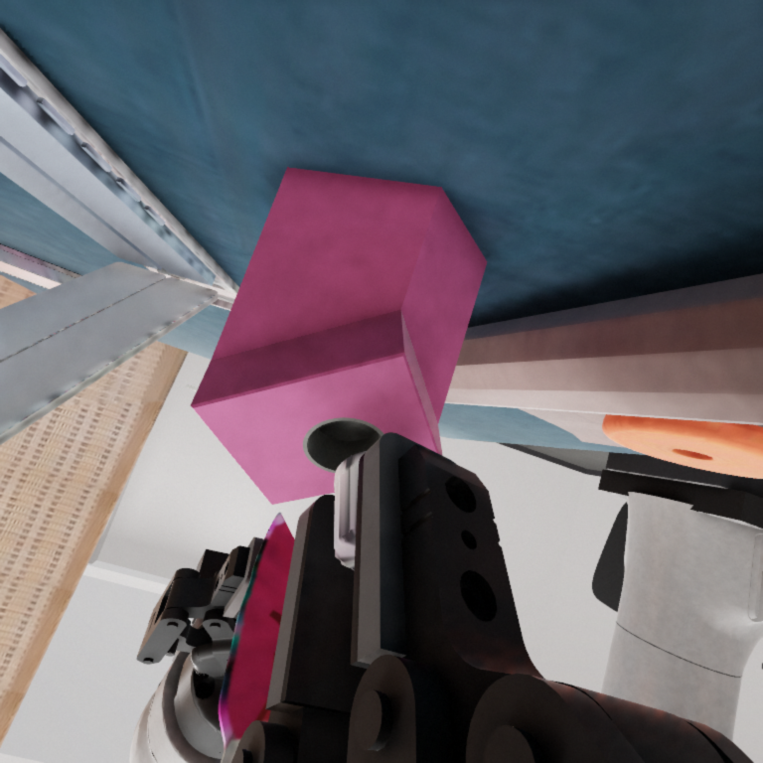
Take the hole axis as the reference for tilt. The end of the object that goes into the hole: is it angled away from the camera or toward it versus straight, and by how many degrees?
Away from the camera, 5°

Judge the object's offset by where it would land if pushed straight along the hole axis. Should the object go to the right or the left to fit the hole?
It should go to the left.

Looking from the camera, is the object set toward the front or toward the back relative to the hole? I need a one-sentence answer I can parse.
It is set toward the front.
